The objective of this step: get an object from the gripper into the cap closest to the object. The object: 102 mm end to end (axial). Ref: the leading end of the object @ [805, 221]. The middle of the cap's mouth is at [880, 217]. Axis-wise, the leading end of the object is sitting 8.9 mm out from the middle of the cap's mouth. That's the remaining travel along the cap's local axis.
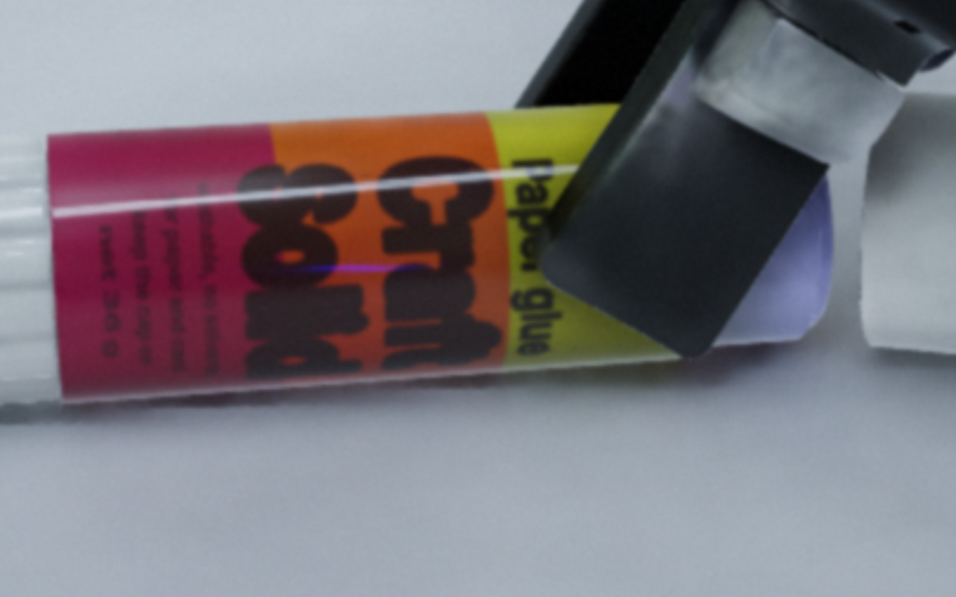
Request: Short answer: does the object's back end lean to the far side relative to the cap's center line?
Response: no
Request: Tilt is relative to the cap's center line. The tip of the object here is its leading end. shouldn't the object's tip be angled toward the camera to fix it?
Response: yes
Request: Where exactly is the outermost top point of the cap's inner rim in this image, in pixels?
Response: [889, 98]
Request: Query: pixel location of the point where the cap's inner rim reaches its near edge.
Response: [863, 216]
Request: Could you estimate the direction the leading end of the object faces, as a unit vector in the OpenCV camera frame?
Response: [0.98, -0.06, 0.20]
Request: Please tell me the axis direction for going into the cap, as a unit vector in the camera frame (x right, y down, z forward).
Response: [0.97, 0.07, -0.23]
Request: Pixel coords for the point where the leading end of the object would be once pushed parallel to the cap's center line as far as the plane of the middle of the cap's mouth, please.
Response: [882, 227]
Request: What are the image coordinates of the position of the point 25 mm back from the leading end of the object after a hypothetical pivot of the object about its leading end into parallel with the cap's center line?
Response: [594, 205]
